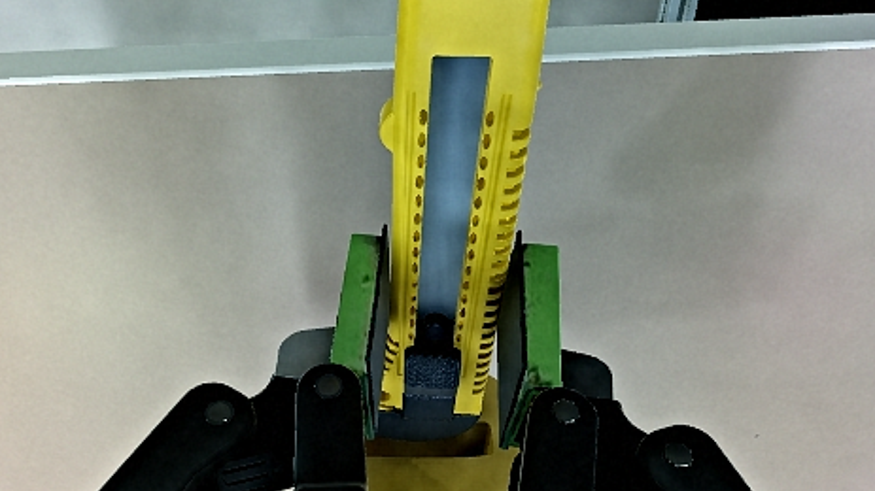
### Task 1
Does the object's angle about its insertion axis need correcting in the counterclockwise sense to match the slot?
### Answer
Yes.

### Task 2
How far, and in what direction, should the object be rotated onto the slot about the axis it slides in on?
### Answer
4 degrees counterclockwise

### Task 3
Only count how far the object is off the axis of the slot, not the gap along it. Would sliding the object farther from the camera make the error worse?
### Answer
No

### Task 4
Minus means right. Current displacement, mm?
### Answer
3.8 mm

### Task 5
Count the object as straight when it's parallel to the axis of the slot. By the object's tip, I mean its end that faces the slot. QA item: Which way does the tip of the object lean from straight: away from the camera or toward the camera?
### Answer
The tip leans 14° away from the camera.

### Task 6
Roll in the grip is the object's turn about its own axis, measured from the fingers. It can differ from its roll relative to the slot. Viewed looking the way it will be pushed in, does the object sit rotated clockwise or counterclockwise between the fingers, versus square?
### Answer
counterclockwise

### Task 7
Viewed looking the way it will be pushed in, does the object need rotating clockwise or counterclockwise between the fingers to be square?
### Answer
clockwise

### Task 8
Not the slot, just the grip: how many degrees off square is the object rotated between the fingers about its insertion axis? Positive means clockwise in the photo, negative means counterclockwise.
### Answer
-2°
